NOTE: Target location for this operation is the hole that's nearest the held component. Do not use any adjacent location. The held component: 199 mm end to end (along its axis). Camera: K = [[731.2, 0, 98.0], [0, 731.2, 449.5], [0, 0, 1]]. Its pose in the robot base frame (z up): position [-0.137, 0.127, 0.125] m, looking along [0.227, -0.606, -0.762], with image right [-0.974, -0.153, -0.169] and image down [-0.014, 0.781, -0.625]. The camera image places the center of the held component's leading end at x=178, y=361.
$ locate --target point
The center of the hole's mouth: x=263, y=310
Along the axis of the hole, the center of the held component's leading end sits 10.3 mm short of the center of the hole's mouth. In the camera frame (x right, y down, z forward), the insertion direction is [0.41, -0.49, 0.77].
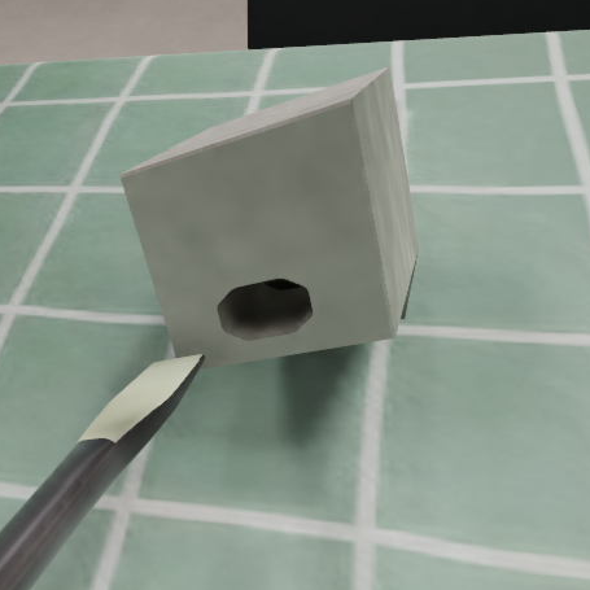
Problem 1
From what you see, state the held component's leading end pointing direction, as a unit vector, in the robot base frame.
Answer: [-0.23, -0.91, -0.33]
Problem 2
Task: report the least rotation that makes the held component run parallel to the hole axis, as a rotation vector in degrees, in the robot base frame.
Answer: [1, -1, 1]
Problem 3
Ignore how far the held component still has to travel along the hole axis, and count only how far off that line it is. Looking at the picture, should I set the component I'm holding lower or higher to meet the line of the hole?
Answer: higher
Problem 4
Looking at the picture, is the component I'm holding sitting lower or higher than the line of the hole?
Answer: lower
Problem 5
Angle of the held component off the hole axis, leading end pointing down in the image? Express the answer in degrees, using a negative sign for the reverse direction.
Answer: -1.2
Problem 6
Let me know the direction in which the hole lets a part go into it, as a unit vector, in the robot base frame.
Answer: [-0.22, -0.91, -0.35]
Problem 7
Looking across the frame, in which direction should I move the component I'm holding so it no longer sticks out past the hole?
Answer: To the right.
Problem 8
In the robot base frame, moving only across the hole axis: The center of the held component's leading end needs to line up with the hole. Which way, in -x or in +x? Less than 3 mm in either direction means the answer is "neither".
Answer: -x
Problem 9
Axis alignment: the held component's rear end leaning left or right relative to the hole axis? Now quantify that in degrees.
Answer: 0.8° left
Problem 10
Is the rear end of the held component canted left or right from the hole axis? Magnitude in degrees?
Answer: 0.8° left
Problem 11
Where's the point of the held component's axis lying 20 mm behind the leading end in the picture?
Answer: x=120, y=431
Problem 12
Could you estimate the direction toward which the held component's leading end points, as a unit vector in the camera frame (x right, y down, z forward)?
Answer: [0.42, -0.50, 0.75]
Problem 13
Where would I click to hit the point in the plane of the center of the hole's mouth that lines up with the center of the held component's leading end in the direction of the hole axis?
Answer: x=201, y=333
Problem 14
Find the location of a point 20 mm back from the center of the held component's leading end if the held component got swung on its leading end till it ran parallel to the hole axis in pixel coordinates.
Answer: x=122, y=429
